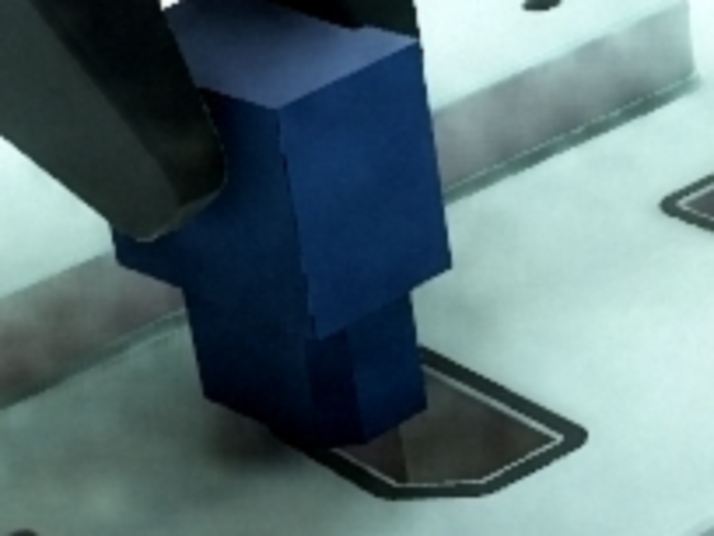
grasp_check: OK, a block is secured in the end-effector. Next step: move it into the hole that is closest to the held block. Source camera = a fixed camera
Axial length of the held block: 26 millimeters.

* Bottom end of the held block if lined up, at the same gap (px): (409, 419)
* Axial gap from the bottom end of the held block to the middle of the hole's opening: 0.0002 m
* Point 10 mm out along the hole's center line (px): (387, 290)
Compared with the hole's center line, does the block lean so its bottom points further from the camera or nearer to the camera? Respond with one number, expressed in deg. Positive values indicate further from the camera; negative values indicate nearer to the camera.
-1
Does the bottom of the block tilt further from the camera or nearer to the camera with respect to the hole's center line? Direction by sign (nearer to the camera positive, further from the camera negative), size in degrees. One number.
1
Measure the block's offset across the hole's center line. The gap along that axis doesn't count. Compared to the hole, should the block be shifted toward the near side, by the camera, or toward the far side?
Toward the near side, 5.3 mm.
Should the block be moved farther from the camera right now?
No
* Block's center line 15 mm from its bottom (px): (269, 201)
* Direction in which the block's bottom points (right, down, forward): [0.15, 0.88, 0.45]
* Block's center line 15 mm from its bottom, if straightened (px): (269, 202)
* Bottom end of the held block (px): (305, 398)
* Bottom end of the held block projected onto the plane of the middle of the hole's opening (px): (305, 401)
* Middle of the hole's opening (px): (409, 422)
